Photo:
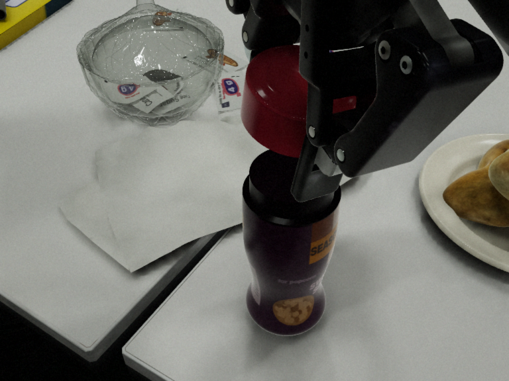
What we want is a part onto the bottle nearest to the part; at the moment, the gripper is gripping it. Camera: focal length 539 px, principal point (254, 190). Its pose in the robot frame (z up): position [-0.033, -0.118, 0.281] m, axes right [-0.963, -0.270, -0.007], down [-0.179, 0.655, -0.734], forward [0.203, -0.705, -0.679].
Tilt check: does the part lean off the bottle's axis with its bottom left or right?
Left
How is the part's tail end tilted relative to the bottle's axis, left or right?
Right
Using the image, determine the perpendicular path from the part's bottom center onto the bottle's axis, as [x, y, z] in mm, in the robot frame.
[0.3, -0.1, 0.0]
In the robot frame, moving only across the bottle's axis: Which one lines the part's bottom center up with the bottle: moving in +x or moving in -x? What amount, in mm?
+x, 0.3 mm
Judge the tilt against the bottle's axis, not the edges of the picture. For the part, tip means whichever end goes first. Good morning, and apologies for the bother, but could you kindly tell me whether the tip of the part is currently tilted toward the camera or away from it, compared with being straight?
Away
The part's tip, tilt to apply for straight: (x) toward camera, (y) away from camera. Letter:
x
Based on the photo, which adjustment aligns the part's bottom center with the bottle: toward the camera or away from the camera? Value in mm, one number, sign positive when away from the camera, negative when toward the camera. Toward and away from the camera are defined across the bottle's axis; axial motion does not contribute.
0.2
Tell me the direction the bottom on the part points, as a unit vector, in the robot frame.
[0.17, -0.08, -0.98]
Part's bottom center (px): (296, 117)
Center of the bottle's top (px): (292, 172)
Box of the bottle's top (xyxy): [249, 146, 336, 202]
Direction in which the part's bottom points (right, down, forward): [-0.13, 0.64, 0.76]
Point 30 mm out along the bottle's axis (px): (295, 121)
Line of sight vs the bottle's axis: 49°
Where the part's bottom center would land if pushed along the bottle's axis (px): (293, 172)
